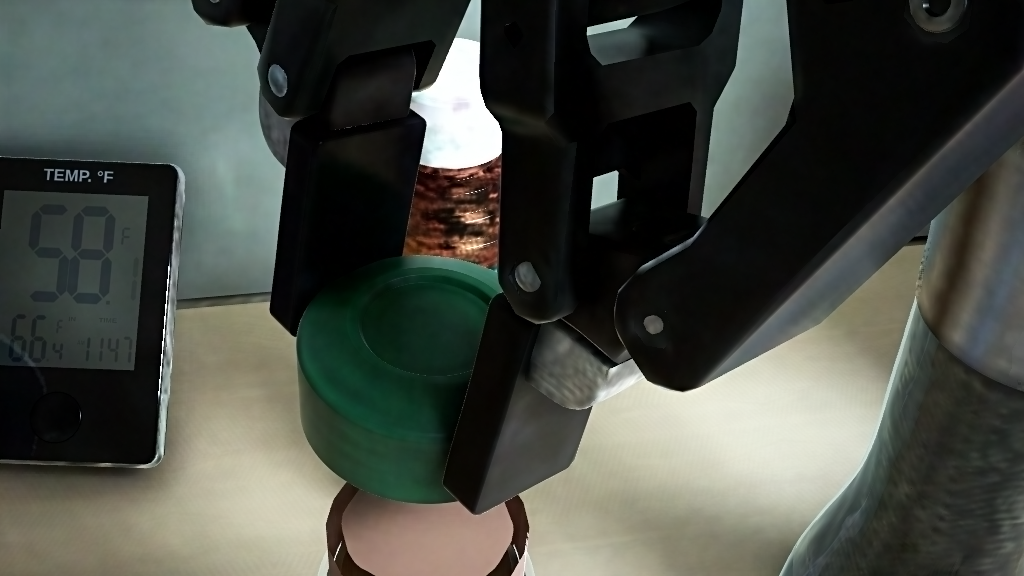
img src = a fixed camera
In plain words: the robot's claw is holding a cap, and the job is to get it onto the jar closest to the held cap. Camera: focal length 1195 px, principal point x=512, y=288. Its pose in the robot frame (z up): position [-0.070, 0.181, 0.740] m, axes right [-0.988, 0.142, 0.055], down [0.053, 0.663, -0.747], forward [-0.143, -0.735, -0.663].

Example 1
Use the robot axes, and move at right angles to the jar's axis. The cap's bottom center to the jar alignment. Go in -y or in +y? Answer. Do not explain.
+y
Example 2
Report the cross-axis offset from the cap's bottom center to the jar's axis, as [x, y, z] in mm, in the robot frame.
[-0.5, 5.0, 0.0]
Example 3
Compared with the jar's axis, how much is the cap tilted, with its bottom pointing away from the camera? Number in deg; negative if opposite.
0
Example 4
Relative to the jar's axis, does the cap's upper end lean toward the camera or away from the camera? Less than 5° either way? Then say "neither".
neither
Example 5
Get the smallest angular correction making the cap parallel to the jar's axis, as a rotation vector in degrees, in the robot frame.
[0, 4, 0]
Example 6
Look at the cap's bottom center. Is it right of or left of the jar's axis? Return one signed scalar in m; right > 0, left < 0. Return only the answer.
-0.0010
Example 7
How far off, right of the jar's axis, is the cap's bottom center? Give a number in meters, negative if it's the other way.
-0.0010
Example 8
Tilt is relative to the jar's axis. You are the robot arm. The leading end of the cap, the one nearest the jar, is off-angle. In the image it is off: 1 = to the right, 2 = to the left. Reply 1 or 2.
2
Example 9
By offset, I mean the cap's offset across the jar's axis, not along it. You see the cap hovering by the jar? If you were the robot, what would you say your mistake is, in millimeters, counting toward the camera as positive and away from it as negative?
-4.9 mm
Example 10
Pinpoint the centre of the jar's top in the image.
x=427, y=521
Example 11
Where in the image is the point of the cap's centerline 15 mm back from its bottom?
x=430, y=342
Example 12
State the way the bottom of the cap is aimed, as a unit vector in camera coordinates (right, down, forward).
[-0.12, 0.75, 0.65]
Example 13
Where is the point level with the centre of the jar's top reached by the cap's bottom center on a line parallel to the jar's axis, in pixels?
x=422, y=499
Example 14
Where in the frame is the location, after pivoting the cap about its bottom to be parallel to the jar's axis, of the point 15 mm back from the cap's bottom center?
x=424, y=343
